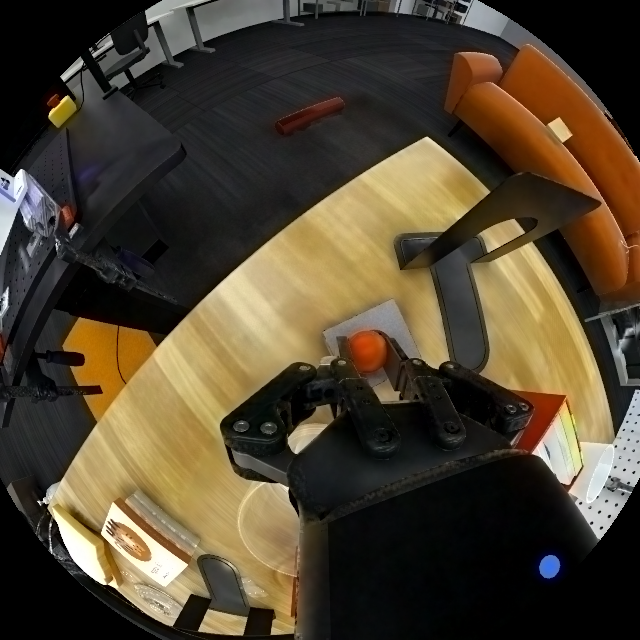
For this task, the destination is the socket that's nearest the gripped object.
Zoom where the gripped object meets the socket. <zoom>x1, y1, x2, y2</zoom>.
<zoom>290, 280, 410, 400</zoom>
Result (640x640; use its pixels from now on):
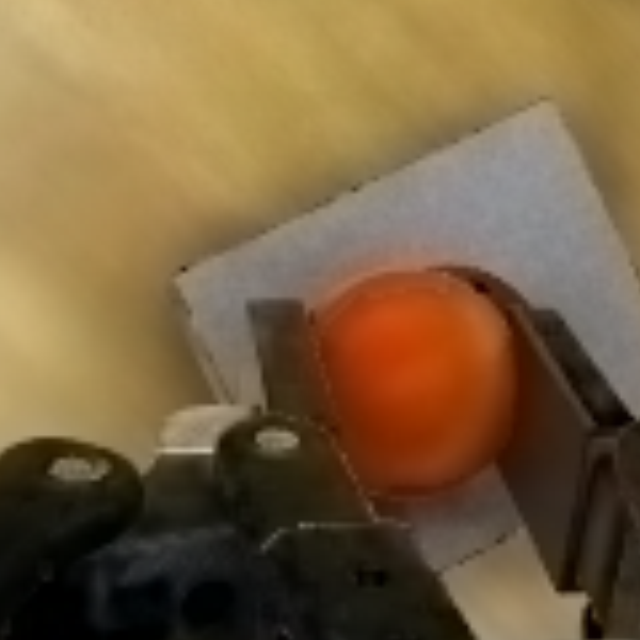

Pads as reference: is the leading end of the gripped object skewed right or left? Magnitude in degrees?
left, 2 deg

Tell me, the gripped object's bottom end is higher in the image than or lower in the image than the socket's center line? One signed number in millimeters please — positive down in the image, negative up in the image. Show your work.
Leading end at (394, 378), socket at (451, 370)
Gap along the axis ≈ 13.8 mm
Pushed straight in, it lands at (374, 381)
Its miss has a component of 9.2 px down in the image
Scale that way ≈ 6.88 px/mm
Offset = 9.2 / 6.88 = 1.3 mm
=> 1.3

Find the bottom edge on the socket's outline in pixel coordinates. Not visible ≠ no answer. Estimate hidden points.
(452, 477)

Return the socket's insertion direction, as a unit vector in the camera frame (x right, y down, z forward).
[-0.03, 0.15, 0.99]

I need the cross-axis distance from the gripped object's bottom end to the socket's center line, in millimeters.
11.6 mm
